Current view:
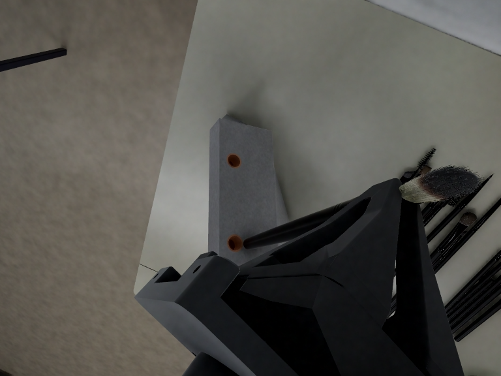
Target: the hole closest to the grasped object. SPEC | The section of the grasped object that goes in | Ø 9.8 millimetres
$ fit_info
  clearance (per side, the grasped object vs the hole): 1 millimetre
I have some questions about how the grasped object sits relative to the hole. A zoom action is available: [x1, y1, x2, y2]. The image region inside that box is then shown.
[200, 190, 300, 290]
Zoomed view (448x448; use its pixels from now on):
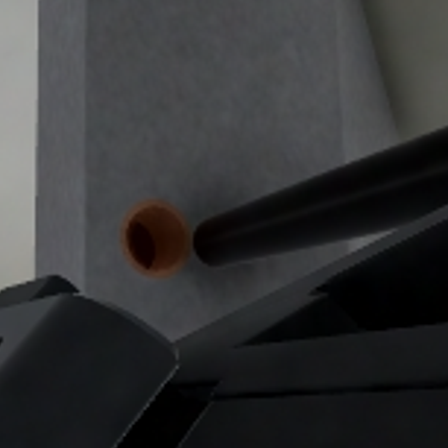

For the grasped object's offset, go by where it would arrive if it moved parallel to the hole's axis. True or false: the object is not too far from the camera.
False

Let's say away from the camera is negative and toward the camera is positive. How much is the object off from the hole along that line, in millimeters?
-10 mm

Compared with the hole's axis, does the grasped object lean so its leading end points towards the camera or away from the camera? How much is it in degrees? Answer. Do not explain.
1.3° away

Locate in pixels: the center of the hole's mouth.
[156, 238]

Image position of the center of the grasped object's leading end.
[212, 243]

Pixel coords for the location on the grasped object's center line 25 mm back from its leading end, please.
[279, 223]

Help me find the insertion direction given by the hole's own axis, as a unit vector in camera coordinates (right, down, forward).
[-0.47, 0.30, 0.83]

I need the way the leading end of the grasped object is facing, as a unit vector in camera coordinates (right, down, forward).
[-0.45, 0.28, 0.84]

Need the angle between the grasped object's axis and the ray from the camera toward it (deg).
27.8

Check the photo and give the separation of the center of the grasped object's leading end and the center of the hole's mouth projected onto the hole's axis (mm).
2

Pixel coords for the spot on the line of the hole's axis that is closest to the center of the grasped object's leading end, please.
[159, 237]

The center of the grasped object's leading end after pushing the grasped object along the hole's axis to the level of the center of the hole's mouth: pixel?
[208, 244]
